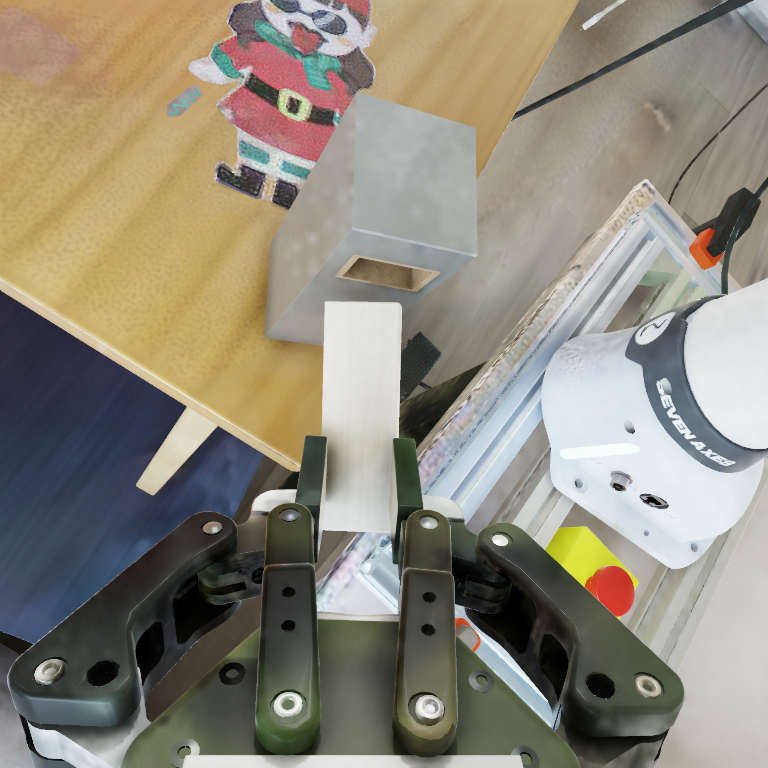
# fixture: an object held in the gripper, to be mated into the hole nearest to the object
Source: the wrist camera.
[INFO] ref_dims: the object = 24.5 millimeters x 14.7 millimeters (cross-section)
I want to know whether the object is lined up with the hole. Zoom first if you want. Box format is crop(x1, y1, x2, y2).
crop(170, 120, 600, 550)
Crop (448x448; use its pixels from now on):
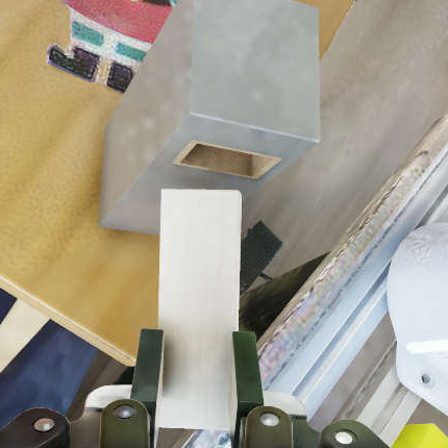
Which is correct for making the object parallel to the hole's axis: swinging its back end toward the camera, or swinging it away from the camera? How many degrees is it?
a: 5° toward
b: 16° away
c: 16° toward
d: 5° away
c
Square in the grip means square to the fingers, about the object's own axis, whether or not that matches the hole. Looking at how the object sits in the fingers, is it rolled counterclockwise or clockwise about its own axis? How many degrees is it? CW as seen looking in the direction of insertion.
Counterclockwise, 8°
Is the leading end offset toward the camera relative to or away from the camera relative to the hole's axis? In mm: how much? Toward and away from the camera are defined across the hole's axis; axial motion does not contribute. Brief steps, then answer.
Leading end at (202, 191), hole at (226, 160)
Gap along the axis ≈ 7.4 mm
Pushed straight in, it lands at (203, 169)
Its miss has a component of 9.8 px away from the camera
Scale that way ≈ 1.28 px/mm
Offset = 9.8 / 1.28 = 7.7 mm
So: Away, 7.7 mm
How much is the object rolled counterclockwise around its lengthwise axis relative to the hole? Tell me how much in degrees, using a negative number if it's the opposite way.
27
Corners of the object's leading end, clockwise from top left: (160, 188), (239, 189), (241, 194), (168, 192)
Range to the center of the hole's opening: 21.5 cm
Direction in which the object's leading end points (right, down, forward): [0.03, -1.00, -0.03]
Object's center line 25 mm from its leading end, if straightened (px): (200, 266)
